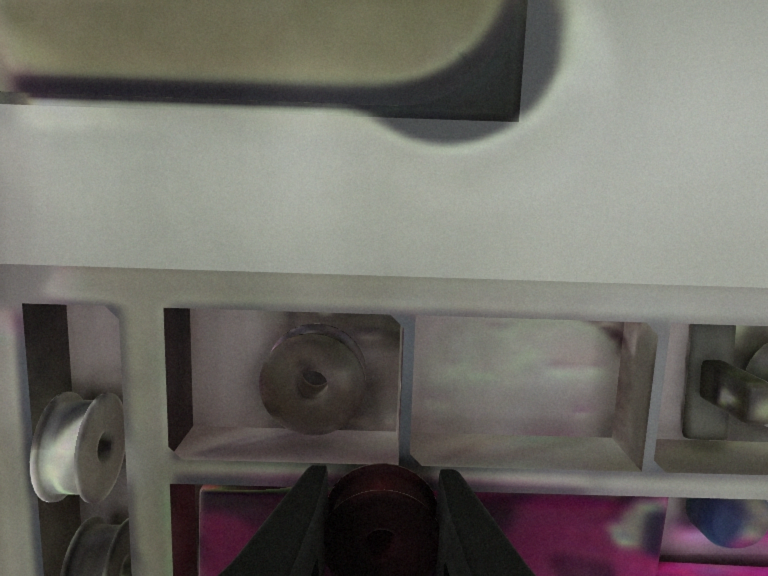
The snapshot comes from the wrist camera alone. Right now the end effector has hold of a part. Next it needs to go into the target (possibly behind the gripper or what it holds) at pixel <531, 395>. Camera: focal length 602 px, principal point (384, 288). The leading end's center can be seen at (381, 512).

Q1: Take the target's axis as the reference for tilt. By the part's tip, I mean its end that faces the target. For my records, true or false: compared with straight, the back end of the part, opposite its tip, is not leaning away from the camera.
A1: False

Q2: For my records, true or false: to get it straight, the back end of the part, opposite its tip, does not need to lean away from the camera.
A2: True

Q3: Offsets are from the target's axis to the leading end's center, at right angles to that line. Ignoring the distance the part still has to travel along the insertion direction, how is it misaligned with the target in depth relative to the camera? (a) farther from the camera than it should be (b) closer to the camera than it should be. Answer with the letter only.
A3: a

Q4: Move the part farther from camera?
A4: No

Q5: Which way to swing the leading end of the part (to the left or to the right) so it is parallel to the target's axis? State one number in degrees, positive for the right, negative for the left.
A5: -2

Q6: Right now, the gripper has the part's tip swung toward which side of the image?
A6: Right

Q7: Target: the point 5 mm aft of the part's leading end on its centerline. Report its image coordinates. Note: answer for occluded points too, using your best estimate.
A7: (381, 530)

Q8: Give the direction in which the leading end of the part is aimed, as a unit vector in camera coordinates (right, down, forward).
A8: [0.00, -0.29, 0.96]

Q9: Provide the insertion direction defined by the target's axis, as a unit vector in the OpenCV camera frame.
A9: [-0.01, -0.19, 0.98]

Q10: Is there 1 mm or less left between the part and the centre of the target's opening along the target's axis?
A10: no

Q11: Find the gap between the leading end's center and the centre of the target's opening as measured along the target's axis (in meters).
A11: 0.0044 m

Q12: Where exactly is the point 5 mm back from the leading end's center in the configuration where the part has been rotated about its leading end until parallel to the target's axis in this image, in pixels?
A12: (381, 528)

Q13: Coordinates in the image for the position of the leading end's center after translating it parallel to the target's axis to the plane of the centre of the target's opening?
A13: (381, 499)

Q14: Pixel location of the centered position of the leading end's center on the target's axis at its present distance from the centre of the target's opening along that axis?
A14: (537, 404)

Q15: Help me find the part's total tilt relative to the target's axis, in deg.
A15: 6°
